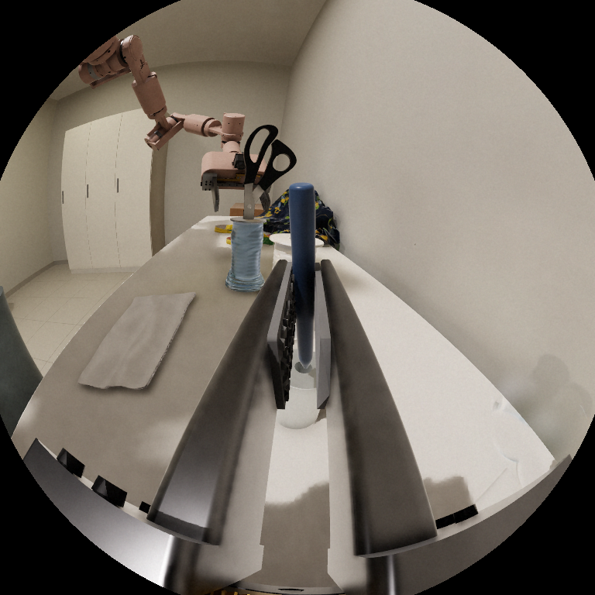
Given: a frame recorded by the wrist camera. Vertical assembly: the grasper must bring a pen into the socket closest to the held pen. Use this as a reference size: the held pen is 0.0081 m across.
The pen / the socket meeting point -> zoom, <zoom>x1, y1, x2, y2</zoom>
<zoom>250, 310, 350, 410</zoom>
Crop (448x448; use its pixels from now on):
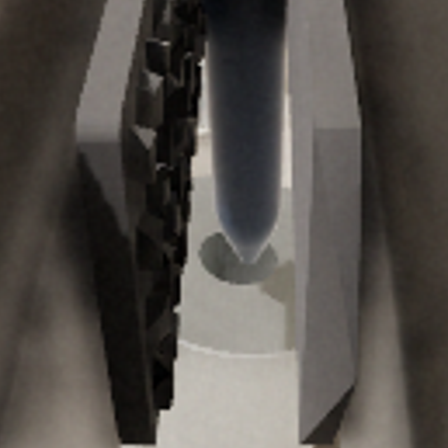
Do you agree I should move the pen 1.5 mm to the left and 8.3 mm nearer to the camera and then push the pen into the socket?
No. That move goes the wrong way. Swing the pen's rear end 6 deg to the right and 16 deg further from the camera, pivoting on its bottom. Shift the pen 1.5 mm to the left and 8.3 mm further from the camera. Then slide it straight in.
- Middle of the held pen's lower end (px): (248, 262)
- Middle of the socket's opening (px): (238, 256)
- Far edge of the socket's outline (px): (243, 230)
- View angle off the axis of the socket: 46 deg
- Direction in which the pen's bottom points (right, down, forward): [0.04, 0.75, 0.66]
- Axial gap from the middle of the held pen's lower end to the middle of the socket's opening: 7.3 mm
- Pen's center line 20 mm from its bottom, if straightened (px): (273, 144)
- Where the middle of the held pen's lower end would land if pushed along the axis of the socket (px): (240, 299)
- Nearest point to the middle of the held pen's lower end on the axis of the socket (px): (245, 219)
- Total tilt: 17 deg
